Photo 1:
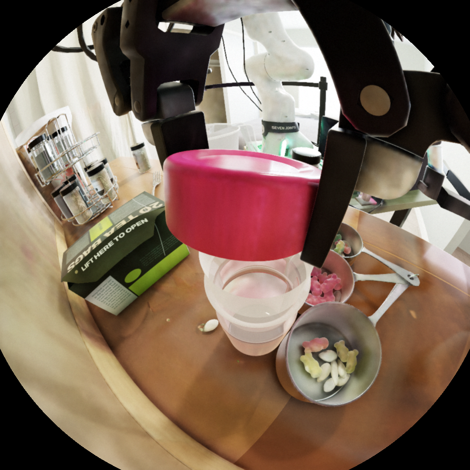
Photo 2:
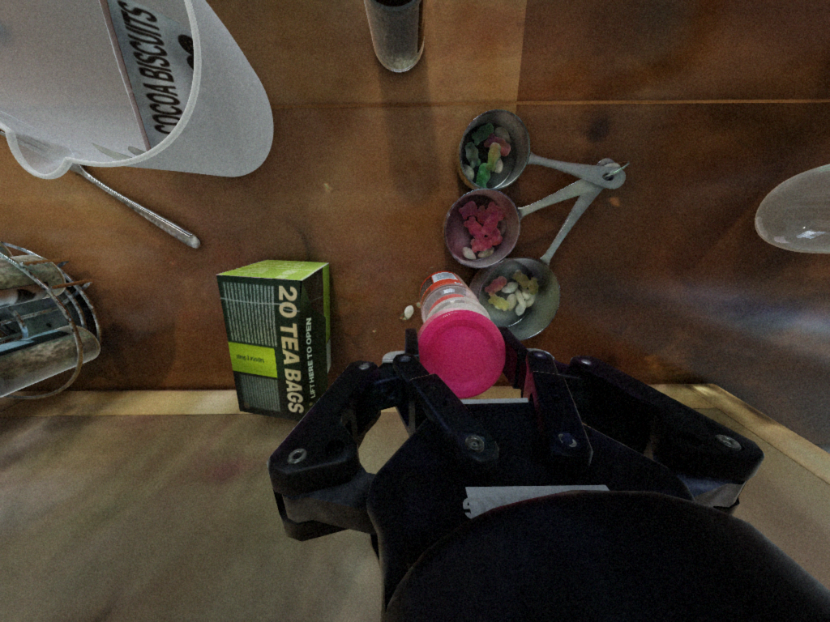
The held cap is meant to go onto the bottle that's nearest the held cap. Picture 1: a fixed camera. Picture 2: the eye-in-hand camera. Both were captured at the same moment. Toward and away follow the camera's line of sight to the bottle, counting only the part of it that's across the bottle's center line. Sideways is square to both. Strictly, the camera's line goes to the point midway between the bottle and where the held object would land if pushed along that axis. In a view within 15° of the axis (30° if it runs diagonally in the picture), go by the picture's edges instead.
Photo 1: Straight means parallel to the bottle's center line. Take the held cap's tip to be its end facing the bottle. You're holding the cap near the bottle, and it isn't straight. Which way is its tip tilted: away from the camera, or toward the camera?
toward

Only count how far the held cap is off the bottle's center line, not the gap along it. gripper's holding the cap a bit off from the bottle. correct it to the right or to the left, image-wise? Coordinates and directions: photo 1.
to the right

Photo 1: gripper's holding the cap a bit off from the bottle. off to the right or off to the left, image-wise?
to the left

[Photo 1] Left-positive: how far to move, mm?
-5.2 mm

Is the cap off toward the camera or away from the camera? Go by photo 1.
away from the camera

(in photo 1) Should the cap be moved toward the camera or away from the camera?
toward the camera

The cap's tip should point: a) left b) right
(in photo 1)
b

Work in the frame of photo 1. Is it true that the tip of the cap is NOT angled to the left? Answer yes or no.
no
